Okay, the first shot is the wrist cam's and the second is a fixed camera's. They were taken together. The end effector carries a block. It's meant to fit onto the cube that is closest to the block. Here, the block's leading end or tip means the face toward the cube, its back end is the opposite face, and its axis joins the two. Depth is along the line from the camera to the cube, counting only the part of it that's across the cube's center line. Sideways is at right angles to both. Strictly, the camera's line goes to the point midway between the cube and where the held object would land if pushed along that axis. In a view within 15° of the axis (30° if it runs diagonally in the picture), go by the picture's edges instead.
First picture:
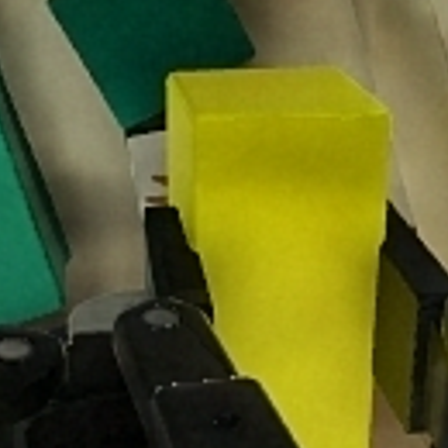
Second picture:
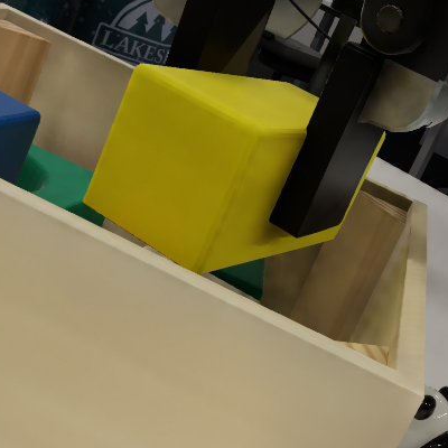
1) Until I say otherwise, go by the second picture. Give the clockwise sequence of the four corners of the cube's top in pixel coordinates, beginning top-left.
[88, 264], [154, 240], [265, 302], [215, 337]
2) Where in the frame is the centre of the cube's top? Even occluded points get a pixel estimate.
[182, 284]
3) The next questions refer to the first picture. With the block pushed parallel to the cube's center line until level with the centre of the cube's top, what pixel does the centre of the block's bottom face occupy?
[235, 203]
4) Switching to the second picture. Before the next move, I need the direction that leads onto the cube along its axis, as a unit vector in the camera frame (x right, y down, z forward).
[-0.40, 0.87, 0.27]
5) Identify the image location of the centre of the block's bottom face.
[221, 223]
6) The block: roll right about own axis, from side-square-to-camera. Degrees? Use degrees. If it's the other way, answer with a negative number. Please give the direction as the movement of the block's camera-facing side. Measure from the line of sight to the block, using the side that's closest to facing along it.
-26.2
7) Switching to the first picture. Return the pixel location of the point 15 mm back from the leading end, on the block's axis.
[264, 268]
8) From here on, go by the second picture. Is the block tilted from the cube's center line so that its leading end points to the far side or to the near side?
far side
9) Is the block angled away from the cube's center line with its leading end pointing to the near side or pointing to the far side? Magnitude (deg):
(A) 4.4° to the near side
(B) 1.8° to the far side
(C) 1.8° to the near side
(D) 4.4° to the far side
B
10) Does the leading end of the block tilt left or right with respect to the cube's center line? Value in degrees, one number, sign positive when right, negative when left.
1.2
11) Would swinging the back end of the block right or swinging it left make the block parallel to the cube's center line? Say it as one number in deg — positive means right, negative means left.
1.2
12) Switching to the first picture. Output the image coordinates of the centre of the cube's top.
[217, 196]
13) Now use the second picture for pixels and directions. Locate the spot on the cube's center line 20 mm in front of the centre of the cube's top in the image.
[217, 203]
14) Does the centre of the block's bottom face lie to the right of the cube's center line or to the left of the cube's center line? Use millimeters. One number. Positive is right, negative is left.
2.4
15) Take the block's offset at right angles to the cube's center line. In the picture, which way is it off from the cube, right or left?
right
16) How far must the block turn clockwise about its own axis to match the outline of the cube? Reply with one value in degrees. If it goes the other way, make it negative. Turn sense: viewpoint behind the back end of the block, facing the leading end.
-9.4
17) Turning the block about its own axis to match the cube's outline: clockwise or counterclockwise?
counterclockwise
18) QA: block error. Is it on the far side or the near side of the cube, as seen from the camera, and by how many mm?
Near side, 2.8 mm
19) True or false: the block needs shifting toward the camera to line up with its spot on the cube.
False
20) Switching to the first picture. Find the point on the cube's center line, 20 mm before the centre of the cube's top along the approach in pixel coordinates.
[233, 232]
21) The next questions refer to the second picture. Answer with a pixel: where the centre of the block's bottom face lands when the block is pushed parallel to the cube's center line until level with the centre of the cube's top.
[190, 293]
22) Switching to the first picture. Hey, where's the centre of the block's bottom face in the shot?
[250, 233]
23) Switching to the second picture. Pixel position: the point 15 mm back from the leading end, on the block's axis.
[247, 159]
